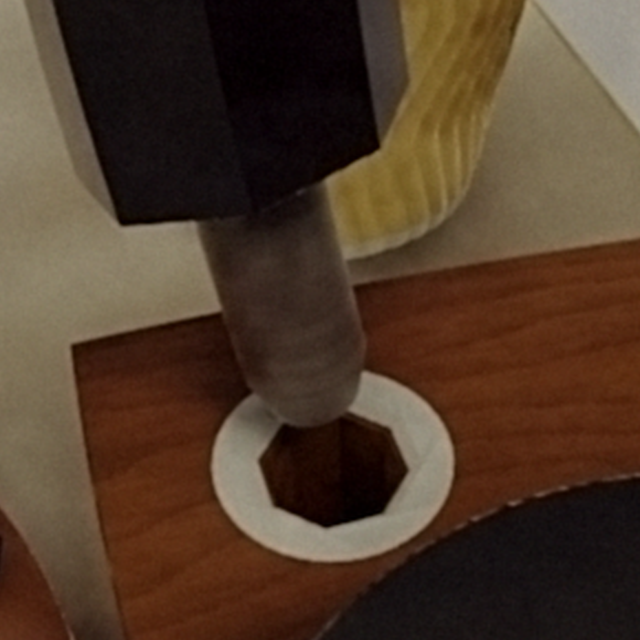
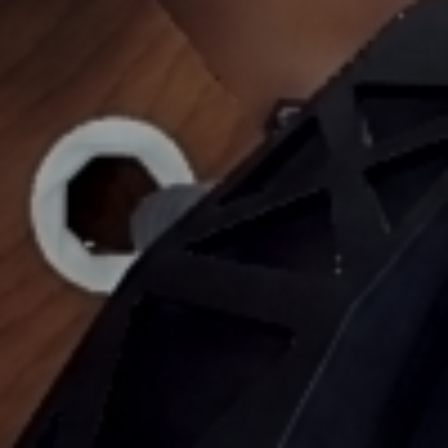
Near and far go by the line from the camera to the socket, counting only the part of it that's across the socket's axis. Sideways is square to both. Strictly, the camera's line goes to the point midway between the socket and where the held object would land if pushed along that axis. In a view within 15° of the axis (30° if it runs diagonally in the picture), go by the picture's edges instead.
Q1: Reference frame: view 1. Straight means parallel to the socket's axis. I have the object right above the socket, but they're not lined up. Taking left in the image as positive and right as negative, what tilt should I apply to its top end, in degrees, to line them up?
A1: -13°
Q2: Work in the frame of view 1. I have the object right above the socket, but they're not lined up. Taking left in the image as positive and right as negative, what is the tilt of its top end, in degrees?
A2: 13°
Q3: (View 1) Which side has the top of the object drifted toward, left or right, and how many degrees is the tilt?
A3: Left, 13°
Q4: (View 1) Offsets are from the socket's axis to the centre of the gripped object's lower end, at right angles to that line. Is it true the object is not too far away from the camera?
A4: No
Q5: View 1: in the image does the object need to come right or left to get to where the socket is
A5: right
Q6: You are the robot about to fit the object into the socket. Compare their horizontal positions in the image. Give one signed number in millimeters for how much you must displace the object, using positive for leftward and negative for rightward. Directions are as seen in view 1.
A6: -1.2 mm
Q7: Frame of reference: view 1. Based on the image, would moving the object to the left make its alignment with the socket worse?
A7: Yes
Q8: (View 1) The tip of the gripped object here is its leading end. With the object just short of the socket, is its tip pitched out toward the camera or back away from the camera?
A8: Out toward the camera
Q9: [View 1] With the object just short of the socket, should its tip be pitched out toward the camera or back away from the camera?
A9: Back away from the camera
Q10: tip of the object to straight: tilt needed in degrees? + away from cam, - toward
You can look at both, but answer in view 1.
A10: +5°
